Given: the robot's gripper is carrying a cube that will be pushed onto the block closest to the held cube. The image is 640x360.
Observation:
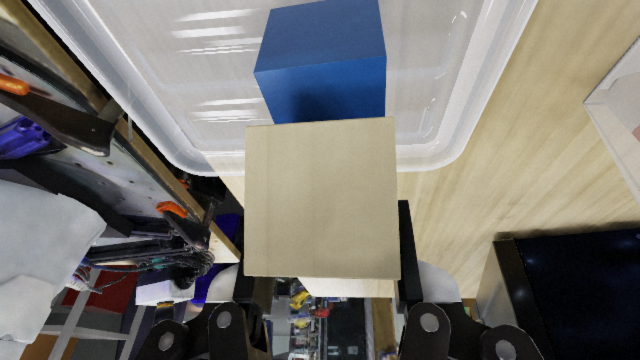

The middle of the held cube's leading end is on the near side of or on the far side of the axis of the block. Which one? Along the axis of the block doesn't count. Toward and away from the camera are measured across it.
near side

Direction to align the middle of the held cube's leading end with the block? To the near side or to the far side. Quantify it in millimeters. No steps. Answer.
1.4 mm to the far side

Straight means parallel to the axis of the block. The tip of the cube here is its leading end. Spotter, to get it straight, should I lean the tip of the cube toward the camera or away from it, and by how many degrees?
Away from the camera, 28°

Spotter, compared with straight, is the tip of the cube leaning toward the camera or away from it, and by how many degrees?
Toward the camera, 28°
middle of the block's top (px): x=327, y=114
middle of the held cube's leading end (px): x=327, y=139
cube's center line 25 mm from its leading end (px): x=328, y=198
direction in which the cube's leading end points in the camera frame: [-0.02, -1.00, 0.10]
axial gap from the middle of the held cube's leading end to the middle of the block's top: 15.9 mm
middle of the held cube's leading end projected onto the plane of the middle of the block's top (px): x=328, y=112
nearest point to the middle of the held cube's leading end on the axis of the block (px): x=326, y=141
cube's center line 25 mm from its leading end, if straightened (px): x=326, y=189
